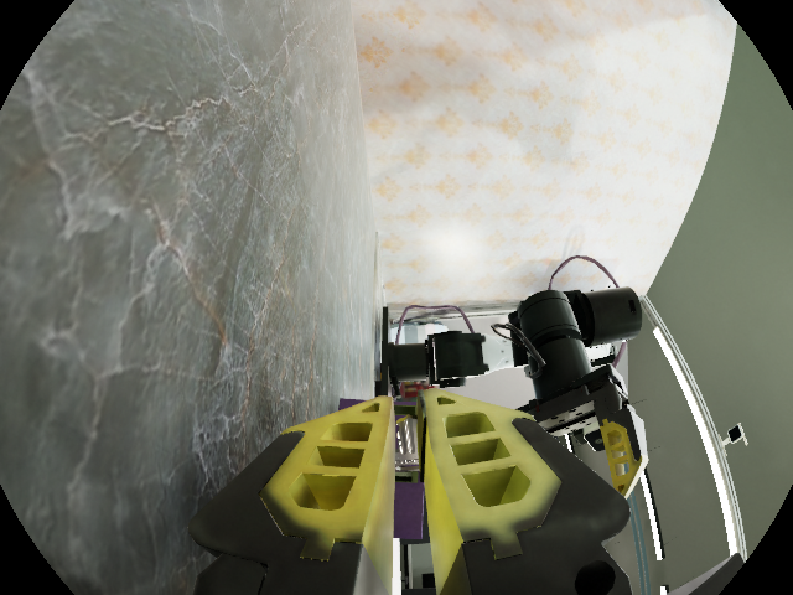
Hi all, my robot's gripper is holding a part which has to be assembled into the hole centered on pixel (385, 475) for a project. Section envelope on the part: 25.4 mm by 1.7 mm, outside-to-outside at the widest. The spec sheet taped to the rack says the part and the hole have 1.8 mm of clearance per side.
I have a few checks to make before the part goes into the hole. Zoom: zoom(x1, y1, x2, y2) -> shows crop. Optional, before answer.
zoom(340, 370, 510, 540)
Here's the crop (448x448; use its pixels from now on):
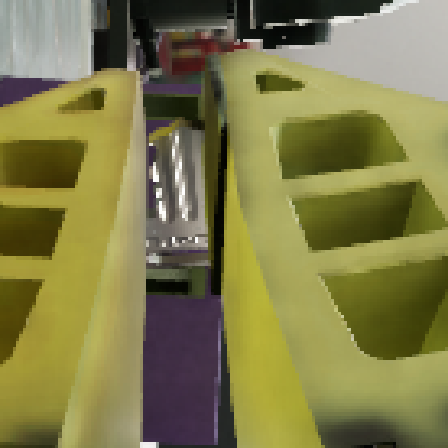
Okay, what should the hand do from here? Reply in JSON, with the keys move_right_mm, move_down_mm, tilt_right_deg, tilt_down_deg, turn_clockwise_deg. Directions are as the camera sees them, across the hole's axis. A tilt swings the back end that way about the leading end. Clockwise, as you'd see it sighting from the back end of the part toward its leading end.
{"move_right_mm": -15.1, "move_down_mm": -0.5, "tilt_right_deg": 1, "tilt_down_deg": 11, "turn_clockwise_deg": 6}
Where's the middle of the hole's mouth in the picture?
[119, 278]
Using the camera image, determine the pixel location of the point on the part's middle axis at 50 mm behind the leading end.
[178, 128]
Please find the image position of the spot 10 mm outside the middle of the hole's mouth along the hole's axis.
[114, 272]
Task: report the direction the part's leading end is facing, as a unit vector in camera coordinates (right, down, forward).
[0.08, 0.79, 0.61]
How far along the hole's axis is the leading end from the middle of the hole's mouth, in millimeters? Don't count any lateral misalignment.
Hard to tell from nearly end-on: roughly 19 to 37 mm. A look from the side would help.
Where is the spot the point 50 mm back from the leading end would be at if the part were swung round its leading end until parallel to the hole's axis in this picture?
[189, 201]
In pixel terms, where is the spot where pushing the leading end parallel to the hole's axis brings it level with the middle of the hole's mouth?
[193, 280]
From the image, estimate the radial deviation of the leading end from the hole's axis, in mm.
15.1 mm
